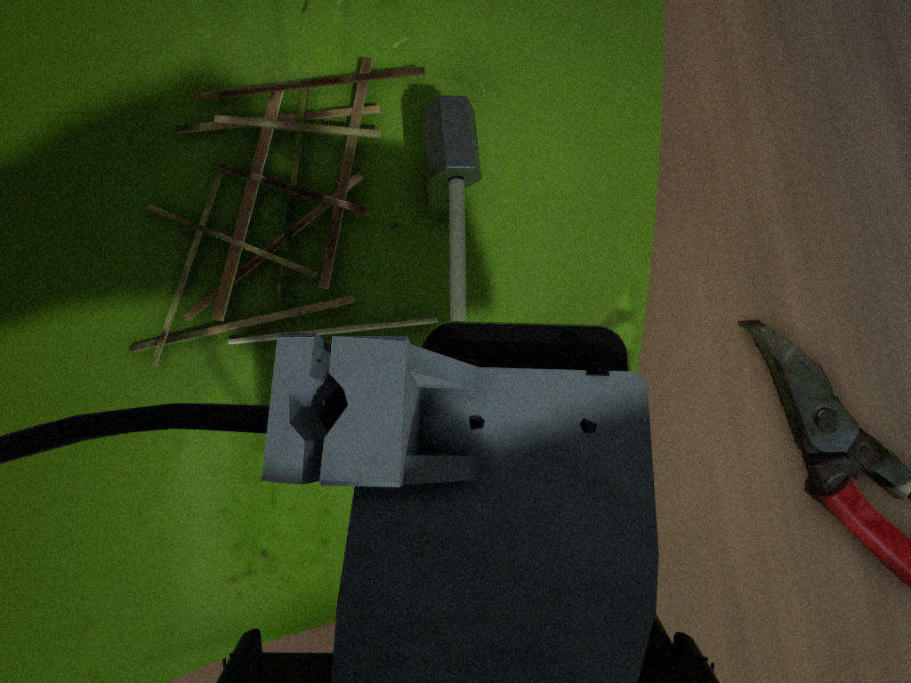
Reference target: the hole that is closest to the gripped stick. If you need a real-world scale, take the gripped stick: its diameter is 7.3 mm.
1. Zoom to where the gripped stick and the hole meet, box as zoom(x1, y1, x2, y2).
zoom(410, 130, 520, 240)
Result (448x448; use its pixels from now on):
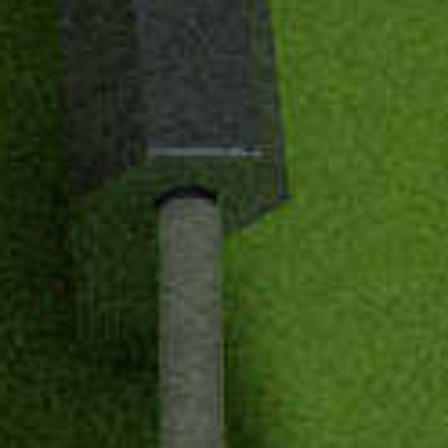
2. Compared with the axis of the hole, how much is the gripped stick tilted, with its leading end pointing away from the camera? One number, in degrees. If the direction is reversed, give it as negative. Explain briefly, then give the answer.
If it were straight, the gripped stick would be seen about 64° from end-on
It's seen about 59° from end-on
Its rear end leans 64 - 59 = 5° closer to the camera, so its leading end points farther from the camera
So: 5
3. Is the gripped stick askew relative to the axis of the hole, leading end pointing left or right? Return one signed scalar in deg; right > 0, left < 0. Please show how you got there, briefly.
Leading end at (190, 214)
20 mm back along its center line: (191, 369)
If it were straight, that would be at (206, 374)
The difference has a component of 13.7 px left
At about 8.54 px/mm, that's 13.7 / 8.54 = 1.6 mm
Its rear end leans asin(1.6 / 20) = 5° that way, so its leading end points right
So: 5
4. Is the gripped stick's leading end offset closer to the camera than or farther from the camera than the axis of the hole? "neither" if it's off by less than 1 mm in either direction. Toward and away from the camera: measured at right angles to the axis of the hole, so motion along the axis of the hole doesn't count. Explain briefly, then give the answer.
Leading end at (190, 214), hole at (185, 201)
Gap along the axis ≈ 5.7 mm
Pushed straight in, it lands at (185, 168)
Its miss has a component of 32.6 px closer to the camera
Scale that way ≈ 3.9 px/mm
Offset = 32.6 / 3.9 = 8.4 mm
So: closer
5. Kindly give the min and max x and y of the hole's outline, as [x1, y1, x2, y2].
[153, 186, 217, 216]
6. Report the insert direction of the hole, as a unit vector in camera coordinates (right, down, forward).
[-0.09, -0.99, 0.13]
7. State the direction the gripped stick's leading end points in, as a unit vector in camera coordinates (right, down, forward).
[-0.01, -0.98, 0.22]
